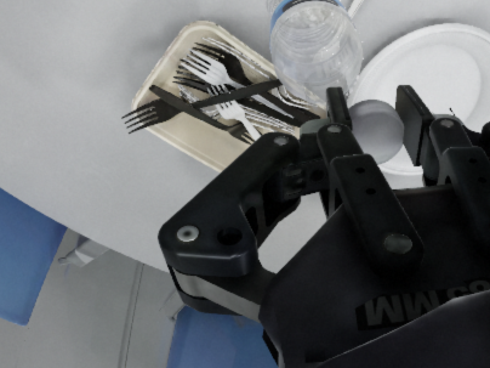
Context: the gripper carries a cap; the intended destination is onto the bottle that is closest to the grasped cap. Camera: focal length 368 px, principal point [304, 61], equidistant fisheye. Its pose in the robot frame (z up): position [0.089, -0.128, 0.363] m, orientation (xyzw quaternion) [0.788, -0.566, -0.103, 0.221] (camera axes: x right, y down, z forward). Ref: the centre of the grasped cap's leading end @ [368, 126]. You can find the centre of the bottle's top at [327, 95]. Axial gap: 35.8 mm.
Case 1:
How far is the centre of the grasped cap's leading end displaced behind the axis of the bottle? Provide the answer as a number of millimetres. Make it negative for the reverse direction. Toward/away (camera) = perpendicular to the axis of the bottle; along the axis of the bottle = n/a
-0.6
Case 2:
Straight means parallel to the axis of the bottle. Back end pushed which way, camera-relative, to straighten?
Away from the camera.
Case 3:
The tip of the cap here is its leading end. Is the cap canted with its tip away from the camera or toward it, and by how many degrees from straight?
Tip away from the camera, 7°
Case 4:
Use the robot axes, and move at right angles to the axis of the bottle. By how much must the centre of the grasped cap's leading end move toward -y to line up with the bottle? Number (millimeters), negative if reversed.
-11.5
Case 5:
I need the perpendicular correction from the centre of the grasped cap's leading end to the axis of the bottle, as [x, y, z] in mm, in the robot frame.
[-9.6, 11.5, 0.0]
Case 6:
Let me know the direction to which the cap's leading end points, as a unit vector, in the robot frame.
[-0.10, -0.08, -0.99]
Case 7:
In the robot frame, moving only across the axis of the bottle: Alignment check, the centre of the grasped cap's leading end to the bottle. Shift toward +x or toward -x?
-x
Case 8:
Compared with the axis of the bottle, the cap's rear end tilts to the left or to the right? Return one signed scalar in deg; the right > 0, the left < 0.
0
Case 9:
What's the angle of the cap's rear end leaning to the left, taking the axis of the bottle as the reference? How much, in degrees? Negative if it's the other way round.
0
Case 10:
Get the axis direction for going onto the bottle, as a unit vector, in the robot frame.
[0.00, 0.00, -1.00]
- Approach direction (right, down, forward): [-0.09, -0.46, 0.88]
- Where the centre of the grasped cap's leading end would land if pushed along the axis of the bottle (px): [353, 86]
